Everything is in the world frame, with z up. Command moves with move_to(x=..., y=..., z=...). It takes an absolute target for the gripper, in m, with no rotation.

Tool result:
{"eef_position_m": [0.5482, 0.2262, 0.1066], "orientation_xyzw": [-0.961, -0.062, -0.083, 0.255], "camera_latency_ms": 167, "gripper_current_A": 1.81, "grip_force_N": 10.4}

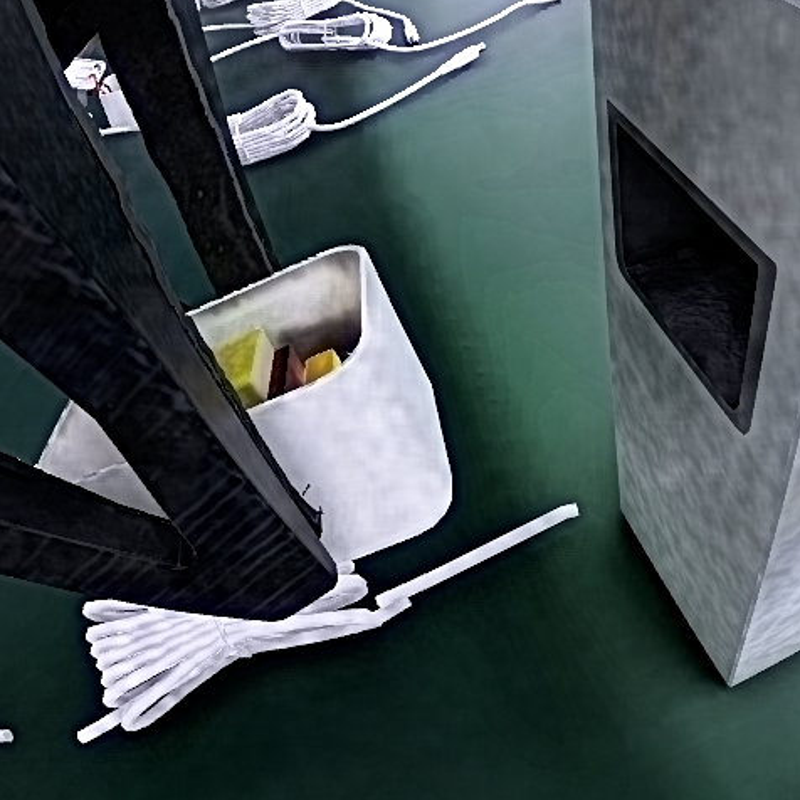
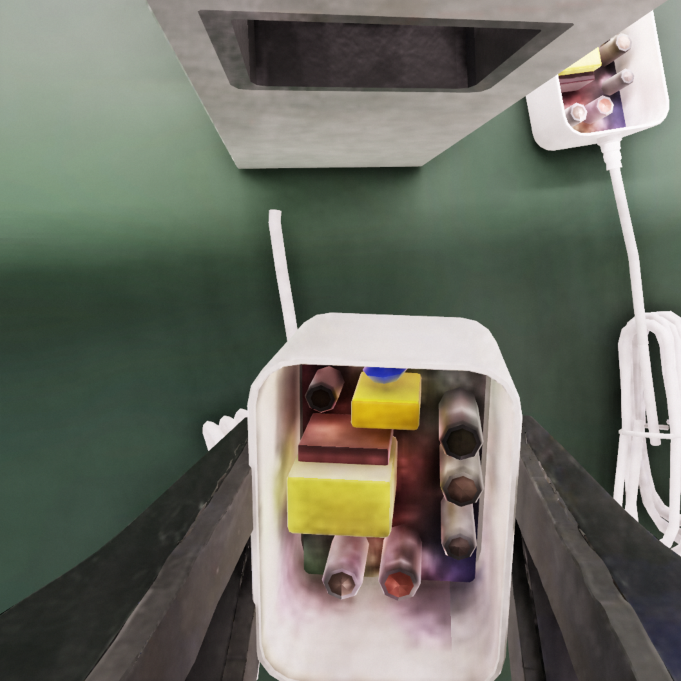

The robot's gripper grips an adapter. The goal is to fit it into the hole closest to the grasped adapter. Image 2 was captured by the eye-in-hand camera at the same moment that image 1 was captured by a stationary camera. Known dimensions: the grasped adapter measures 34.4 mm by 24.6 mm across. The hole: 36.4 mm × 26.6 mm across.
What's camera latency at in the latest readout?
167 ms
